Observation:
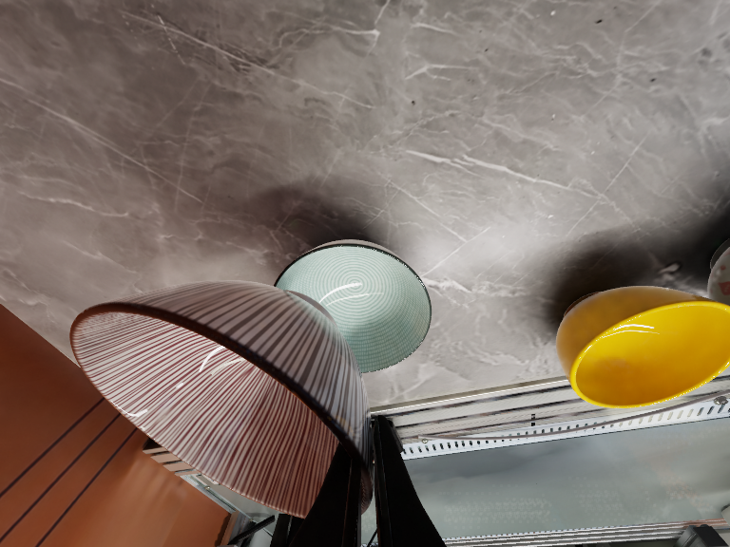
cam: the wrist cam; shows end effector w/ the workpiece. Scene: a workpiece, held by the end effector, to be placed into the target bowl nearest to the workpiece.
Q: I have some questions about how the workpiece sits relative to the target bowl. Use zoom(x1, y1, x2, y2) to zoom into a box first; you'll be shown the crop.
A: zoom(160, 70, 580, 490)
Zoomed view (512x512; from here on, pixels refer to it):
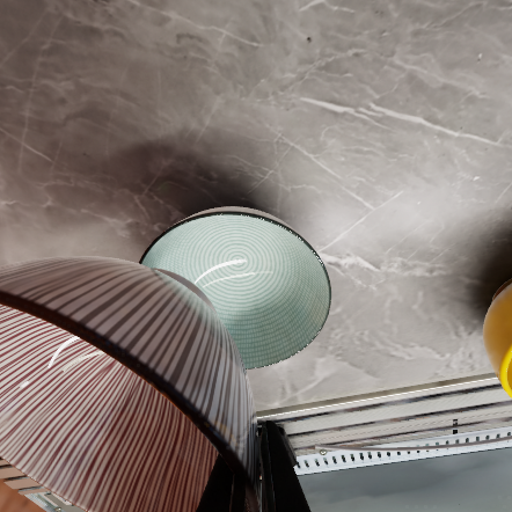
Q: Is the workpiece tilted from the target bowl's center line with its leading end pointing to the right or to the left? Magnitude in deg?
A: right, 14°
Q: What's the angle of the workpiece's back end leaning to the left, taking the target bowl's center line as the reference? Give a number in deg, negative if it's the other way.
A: 14
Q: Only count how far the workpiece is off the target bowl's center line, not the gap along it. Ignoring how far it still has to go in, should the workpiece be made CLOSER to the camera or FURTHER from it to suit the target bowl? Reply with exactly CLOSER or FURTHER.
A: FURTHER
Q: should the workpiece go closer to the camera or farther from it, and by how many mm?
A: farther from the camera, 11.6 mm
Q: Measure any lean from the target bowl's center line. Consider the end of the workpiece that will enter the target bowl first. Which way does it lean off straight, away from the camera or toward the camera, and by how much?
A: Toward the camera, 5°
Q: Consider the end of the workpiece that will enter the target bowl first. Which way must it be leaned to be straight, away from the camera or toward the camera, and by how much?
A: Away from the camera, 5°
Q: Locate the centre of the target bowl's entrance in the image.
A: x=233, y=303
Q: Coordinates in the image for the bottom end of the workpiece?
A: x=170, y=312
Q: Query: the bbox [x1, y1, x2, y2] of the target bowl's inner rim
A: [138, 216, 327, 367]
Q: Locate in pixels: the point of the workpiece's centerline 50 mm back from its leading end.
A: x=90, y=415
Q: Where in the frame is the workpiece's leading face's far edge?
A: x=165, y=345
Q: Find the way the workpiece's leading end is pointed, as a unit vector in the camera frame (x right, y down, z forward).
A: [0.28, -0.48, 0.83]
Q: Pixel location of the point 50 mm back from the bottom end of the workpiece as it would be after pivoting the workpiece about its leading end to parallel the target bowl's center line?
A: x=127, y=419
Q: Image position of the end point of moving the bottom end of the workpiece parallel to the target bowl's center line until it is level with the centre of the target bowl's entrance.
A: x=184, y=275
